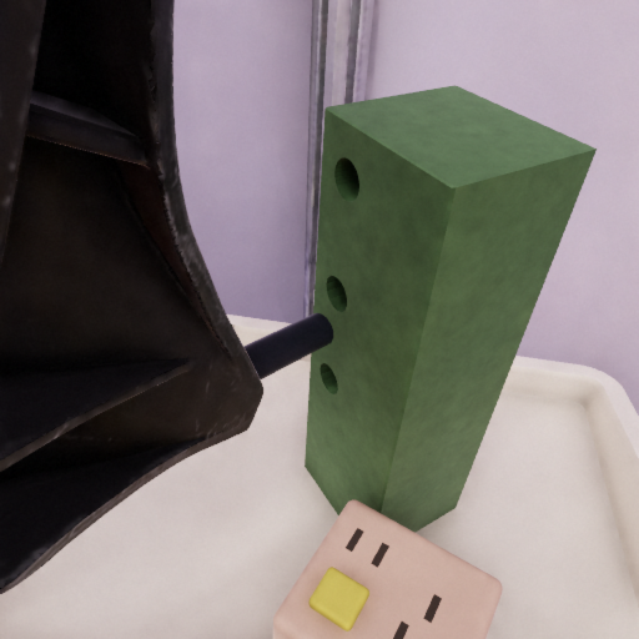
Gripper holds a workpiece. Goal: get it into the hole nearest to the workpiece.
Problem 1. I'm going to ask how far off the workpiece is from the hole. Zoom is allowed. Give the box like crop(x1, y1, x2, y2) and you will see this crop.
crop(150, 160, 390, 400)
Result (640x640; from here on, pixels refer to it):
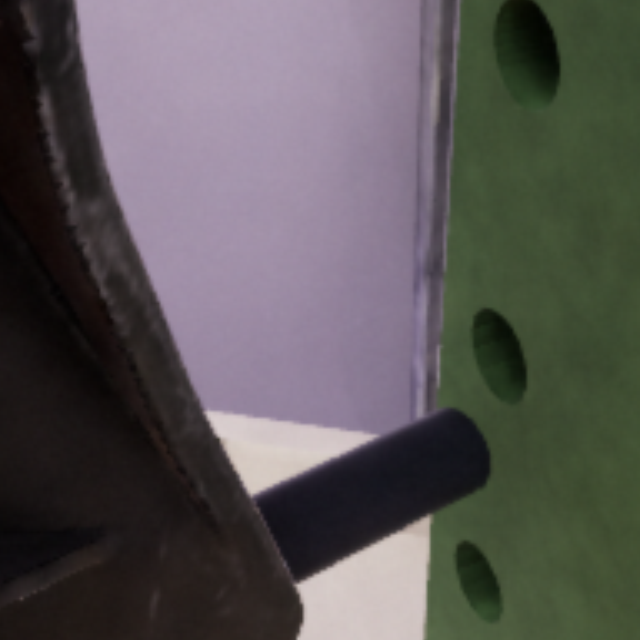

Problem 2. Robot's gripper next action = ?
Swing the workpiece's tail end 4.4 degrees up in the image and 13.1 degrees farther from the camera, pivoting on its leading end. Move the workpiece 8.3 mm up in the image and 3.9 mm farther from the camera. Then guide it straight in.

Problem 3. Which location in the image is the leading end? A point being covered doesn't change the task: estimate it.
[458, 449]

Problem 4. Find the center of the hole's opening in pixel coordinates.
[498, 356]

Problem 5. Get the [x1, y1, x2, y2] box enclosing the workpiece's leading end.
[426, 407, 490, 491]

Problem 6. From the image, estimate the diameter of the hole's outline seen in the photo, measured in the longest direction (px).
100 px

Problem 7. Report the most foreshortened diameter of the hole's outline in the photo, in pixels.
47 px

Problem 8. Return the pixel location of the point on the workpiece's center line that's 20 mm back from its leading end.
[316, 519]

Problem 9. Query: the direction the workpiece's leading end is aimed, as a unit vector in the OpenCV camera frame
[0.71, -0.34, 0.62]

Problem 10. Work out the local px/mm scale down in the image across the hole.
8.8

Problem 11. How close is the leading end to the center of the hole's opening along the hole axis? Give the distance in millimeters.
10.5 mm

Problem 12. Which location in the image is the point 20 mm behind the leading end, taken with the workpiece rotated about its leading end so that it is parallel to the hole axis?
[292, 510]

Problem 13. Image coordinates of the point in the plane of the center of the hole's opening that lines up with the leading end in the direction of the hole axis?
[538, 420]
